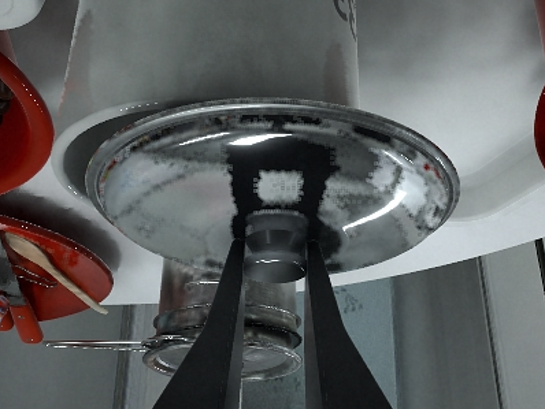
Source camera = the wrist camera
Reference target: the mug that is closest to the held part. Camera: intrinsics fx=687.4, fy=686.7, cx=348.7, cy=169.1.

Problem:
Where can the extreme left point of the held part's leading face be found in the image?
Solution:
[89, 190]
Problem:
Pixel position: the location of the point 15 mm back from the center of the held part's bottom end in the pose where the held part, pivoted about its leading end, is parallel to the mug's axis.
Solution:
[277, 252]
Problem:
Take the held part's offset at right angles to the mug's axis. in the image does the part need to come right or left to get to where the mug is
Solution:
left
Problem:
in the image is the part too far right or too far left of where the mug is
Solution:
too far right
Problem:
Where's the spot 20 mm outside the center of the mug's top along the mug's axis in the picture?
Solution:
[211, 254]
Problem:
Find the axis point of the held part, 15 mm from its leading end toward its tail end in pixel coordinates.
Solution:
[275, 252]
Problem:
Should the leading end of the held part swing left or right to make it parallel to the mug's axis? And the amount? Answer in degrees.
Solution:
2° left
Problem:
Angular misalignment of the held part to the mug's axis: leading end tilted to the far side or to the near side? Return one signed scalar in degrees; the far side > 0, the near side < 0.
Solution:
1
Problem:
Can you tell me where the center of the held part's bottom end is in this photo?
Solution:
[277, 198]
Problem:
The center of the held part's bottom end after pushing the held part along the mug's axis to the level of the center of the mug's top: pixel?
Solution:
[277, 177]
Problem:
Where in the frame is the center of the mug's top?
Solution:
[214, 184]
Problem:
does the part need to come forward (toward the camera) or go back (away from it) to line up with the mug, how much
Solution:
back, 4.8 mm
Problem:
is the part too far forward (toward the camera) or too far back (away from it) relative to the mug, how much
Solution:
too far forward, 4.8 mm
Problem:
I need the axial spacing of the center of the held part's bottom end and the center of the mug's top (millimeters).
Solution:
6.1
